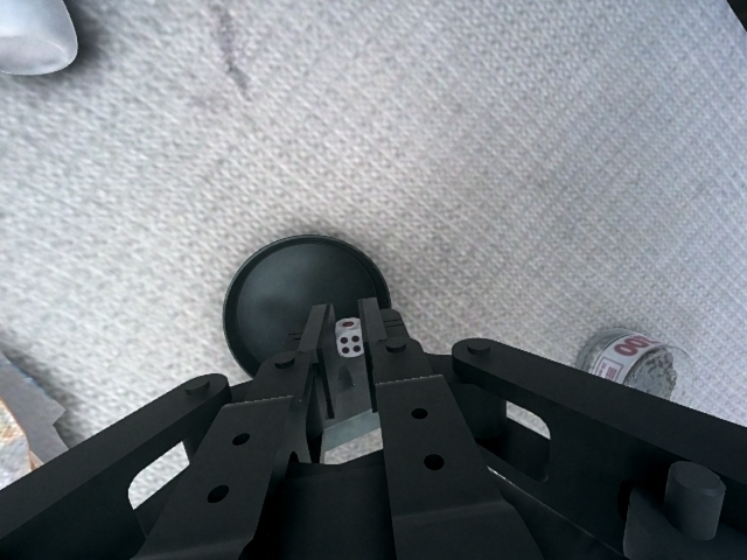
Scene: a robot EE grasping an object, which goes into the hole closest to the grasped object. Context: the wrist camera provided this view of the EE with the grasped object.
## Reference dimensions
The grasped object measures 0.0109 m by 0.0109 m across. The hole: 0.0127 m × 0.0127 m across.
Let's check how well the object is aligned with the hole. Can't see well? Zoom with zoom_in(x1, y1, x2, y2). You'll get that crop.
zoom_in(310, 290, 450, 430)
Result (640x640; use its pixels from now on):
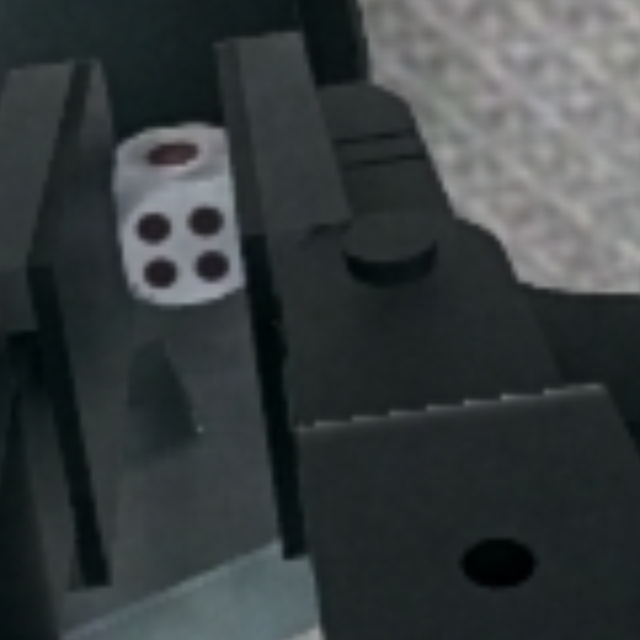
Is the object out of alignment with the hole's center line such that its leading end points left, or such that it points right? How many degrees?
Left, 9 degrees
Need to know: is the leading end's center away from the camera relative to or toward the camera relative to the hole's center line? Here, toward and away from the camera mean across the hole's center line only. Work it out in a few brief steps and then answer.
Leading end at [190, 269], hole at [112, 413]
Gap along the axis ≈ 9.8 mm
Pushed straight in, it lands at [217, 352]
Its miss has a component of 17.5 px away from the camera
Scale that way ≈ 8.3 px/mm
Offset = 17.5 / 8.3 = 2.1 mm
Answer: Away
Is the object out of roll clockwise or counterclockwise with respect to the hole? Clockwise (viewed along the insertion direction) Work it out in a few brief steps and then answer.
Across its leading end, its midline runs from [125, 278] to [255, 261]
Matched to the hole, that would run from [126, 286] to [252, 253]
So it's rolled about 13° clockwise
Answer: Clockwise
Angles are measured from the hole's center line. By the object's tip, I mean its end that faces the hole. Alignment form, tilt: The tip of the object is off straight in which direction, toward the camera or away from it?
The tip is off straight by 8° toward the camera.
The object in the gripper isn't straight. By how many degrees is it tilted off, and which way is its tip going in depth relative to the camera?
8°, tip toward the camera
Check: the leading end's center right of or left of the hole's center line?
Right
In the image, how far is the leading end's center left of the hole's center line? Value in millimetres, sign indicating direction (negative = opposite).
-10.1
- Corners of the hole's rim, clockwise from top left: [27, 391], [164, 336], [203, 436], [54, 498]
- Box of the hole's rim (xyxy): [27, 336, 203, 498]
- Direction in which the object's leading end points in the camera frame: [0.11, 0.93, 0.35]
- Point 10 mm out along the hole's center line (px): [80, 328]
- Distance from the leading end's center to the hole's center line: 10.3 mm
